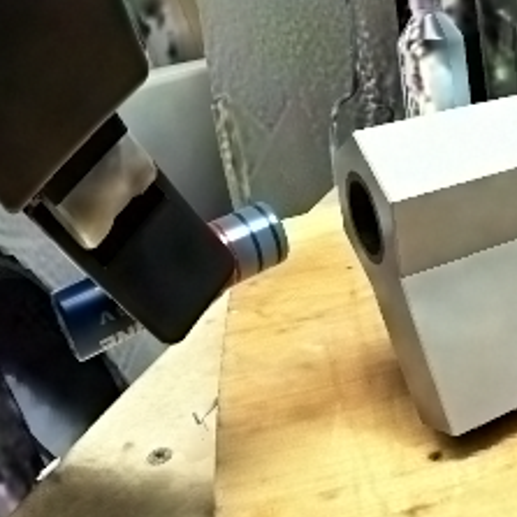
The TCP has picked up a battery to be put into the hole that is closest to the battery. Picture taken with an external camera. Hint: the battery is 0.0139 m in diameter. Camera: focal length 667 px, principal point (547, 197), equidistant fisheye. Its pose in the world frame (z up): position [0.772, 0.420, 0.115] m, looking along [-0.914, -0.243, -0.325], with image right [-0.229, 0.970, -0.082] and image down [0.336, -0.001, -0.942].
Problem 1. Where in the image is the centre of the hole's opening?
(363, 218)

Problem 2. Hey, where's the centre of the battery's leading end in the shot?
(276, 229)

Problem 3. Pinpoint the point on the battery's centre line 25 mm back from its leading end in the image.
(176, 275)

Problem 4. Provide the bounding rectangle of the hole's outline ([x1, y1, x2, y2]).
[349, 179, 379, 255]

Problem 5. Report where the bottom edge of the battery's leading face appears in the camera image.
(288, 258)

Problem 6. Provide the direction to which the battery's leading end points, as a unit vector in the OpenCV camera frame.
[0.59, -0.33, 0.73]

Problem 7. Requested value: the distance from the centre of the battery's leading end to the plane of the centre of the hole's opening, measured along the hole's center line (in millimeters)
17.7 mm

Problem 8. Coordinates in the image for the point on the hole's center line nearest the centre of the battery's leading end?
(285, 241)

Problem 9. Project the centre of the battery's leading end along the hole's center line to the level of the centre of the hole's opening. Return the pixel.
(351, 207)

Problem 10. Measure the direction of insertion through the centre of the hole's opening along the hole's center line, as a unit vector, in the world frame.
[-0.76, 0.65, 0.00]

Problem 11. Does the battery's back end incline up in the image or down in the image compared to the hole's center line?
down

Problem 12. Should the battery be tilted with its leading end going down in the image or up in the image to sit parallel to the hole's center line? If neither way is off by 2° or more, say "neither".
down

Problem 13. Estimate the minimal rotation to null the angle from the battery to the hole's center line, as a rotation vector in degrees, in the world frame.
[-1, -1, -17]

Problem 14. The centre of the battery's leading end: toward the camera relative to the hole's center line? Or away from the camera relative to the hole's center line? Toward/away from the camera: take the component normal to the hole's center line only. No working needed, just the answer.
away

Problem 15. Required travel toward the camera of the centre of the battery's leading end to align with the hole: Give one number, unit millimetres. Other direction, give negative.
7.1

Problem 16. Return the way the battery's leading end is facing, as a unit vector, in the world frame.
[-0.92, 0.40, 0.03]

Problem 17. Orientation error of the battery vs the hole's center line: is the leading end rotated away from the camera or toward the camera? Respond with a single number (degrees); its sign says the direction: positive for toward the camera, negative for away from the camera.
-16

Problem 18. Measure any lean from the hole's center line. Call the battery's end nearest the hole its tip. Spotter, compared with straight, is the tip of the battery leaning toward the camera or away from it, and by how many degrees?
Away from the camera, 16°

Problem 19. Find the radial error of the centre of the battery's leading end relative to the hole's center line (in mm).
7.6 mm
